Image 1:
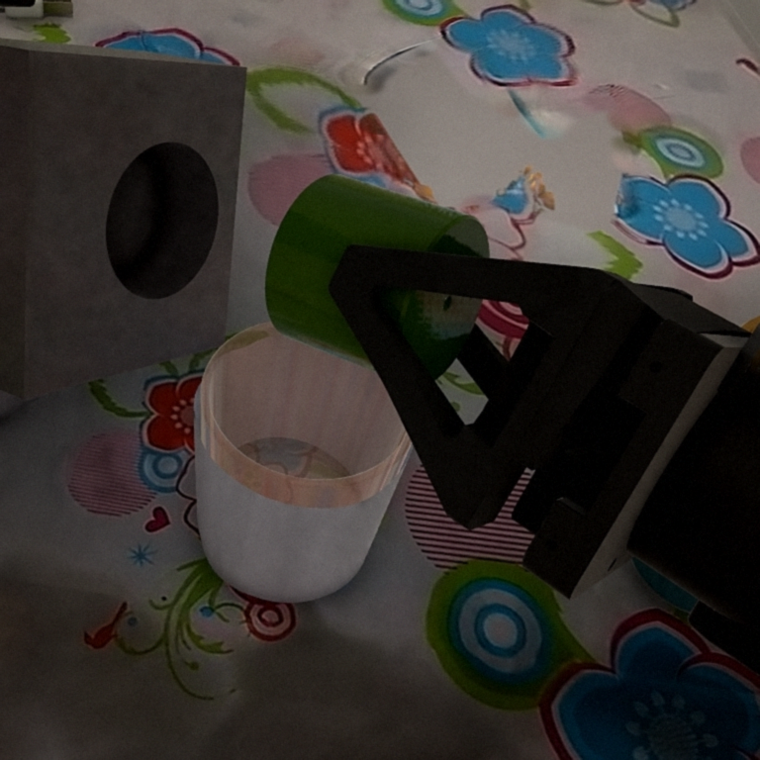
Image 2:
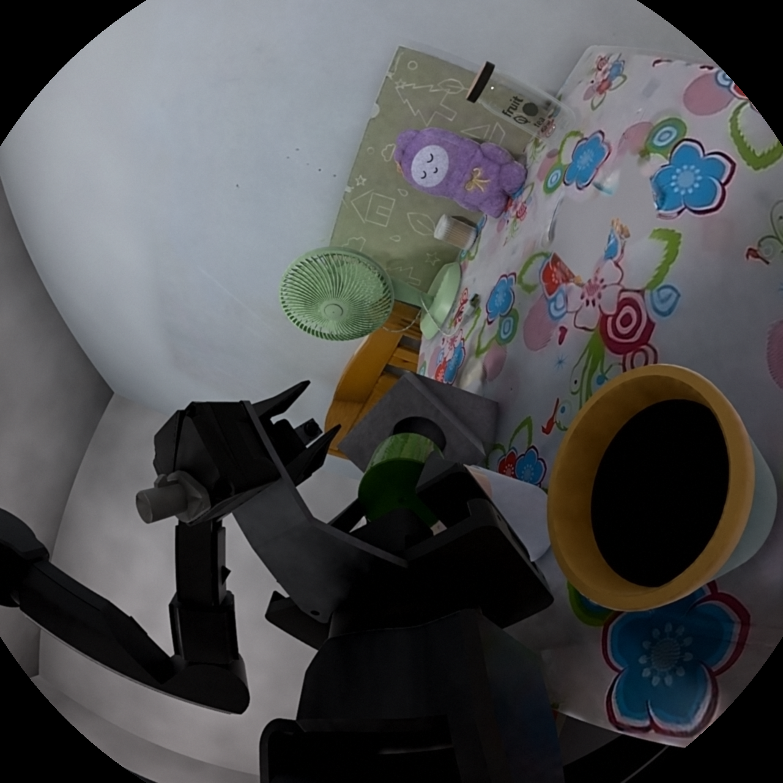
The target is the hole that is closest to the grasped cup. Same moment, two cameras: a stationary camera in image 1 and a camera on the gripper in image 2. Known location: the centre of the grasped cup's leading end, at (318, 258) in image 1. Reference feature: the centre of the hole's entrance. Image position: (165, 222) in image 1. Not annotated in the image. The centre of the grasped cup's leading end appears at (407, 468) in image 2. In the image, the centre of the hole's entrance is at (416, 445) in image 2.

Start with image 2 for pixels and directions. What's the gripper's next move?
Tilt the grasped cup's rear end 4° left, pivoting on its leading end. Move the grasped cup 2.3 mm to the far side. Then guide it straight in.
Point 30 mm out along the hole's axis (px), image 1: (235, 240)
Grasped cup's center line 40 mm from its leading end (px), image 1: (431, 297)
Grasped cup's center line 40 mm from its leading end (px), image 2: (403, 495)
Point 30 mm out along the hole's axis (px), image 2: (412, 456)
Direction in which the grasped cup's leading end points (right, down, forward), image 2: [0.12, -0.17, 0.98]
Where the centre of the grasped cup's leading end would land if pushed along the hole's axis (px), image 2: (417, 443)
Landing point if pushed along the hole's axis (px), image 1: (170, 218)
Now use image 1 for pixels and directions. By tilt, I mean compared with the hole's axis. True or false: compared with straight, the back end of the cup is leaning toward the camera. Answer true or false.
false
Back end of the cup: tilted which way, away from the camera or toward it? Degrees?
Away from the camera, 2°
